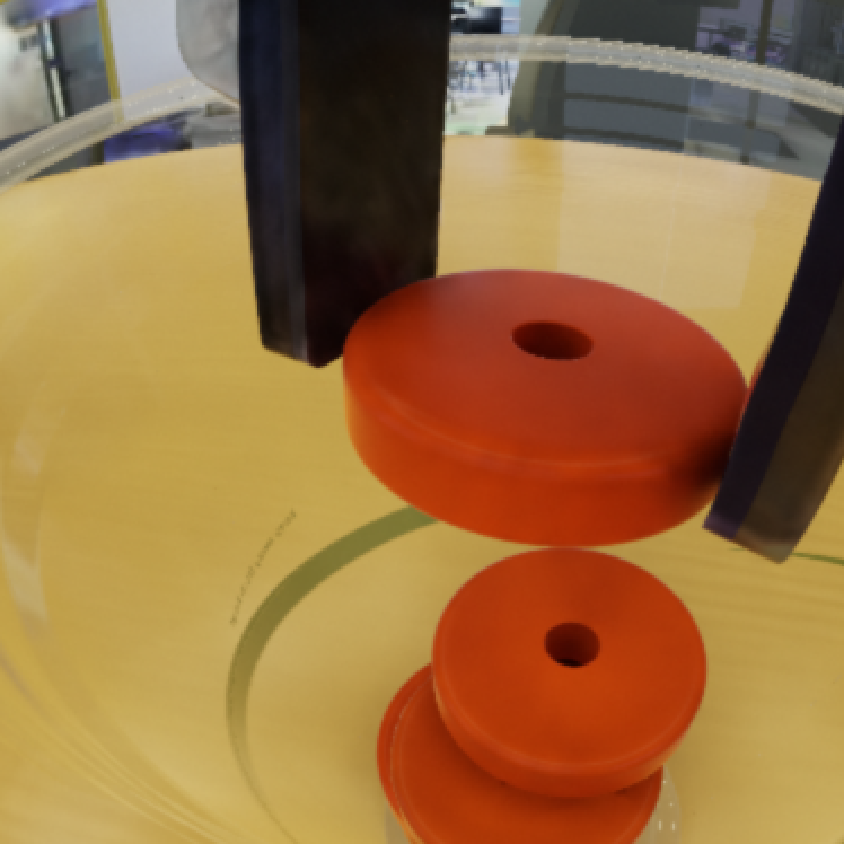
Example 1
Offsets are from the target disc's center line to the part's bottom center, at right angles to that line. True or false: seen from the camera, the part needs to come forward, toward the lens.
True
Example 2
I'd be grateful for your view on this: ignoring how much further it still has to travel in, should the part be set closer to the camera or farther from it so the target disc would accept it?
closer
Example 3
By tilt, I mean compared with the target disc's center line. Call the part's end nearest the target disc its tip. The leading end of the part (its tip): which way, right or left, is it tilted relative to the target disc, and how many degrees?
Left, 4°
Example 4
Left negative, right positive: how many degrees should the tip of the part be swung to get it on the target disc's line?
4°
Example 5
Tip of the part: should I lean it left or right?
Right.
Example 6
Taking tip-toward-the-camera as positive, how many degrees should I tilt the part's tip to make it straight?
-2 degrees
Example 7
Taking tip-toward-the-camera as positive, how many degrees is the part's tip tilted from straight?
2 degrees
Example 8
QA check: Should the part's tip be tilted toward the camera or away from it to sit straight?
The tip should be tilted 2° away from the camera.
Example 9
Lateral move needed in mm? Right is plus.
6.2 mm
